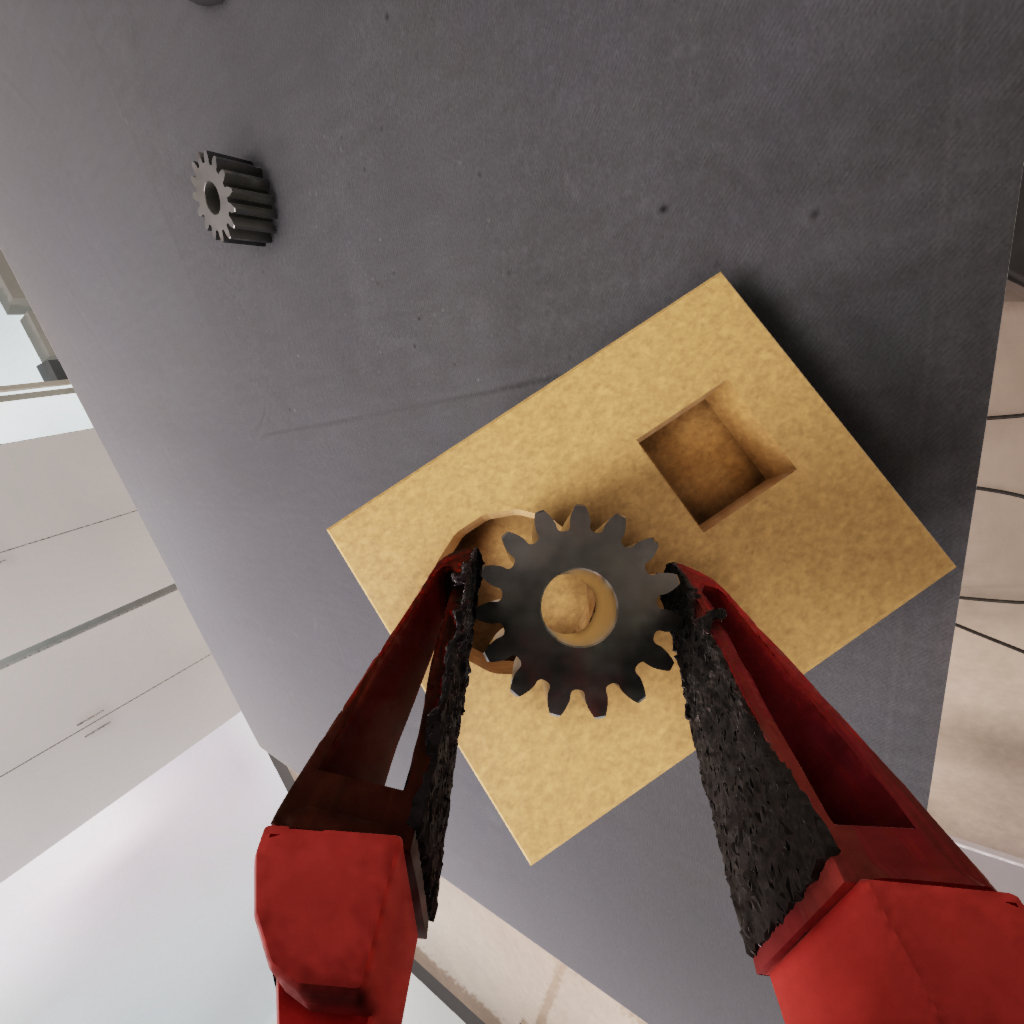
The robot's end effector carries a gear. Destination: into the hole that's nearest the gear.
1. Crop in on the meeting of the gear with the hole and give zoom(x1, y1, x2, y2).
zoom(310, 310, 770, 770)
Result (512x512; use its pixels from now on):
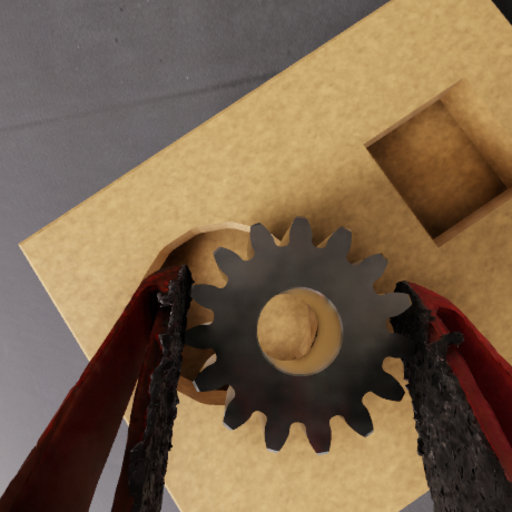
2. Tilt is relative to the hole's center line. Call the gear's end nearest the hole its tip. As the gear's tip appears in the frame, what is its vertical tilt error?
Tip tilted down
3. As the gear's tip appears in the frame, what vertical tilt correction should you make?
Tip tilted up
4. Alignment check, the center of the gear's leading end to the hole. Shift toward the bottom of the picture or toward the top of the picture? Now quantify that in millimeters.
up, 2.9 mm
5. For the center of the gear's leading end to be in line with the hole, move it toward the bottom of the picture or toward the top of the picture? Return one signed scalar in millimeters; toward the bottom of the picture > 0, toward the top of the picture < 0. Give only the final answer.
-2.9
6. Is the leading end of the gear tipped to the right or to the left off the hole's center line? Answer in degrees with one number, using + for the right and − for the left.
-0.5
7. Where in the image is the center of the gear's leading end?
(285, 326)
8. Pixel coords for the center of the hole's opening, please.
(226, 312)
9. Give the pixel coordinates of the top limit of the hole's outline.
(226, 221)
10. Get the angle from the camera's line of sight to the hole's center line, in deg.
4.3 degrees
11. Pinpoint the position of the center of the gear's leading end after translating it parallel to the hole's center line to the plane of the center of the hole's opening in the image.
(282, 324)
